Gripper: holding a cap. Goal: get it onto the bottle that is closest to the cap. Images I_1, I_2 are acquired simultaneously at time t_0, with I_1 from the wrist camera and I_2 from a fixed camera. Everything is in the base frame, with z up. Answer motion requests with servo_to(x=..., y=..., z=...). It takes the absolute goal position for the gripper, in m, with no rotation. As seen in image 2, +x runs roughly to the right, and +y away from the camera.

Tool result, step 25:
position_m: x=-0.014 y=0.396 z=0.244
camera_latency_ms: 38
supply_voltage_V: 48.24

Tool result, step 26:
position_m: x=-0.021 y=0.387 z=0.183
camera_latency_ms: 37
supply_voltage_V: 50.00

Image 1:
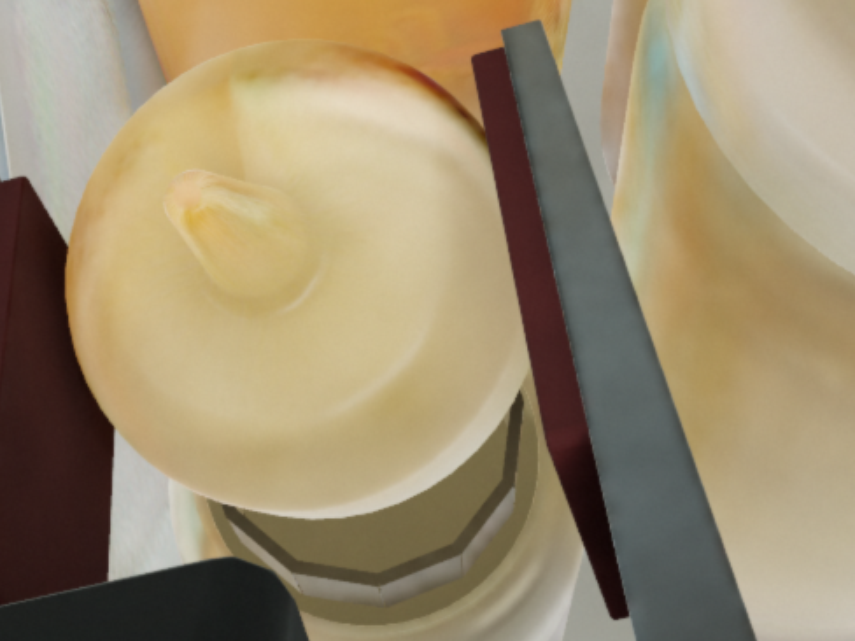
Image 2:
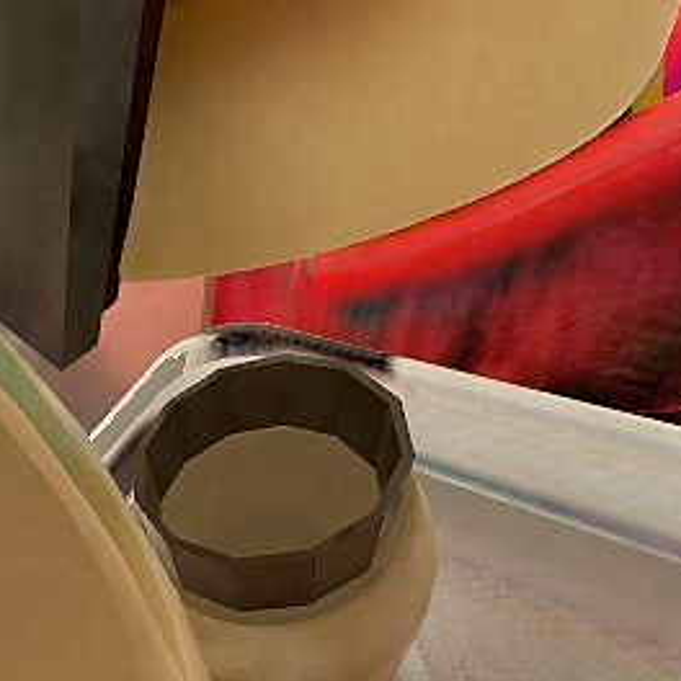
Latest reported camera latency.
37 ms

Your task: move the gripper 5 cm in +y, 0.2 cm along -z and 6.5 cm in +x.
servo_to(x=0.044, y=0.437, z=0.181)

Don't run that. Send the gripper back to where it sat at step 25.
servo_to(x=-0.014, y=0.396, z=0.244)
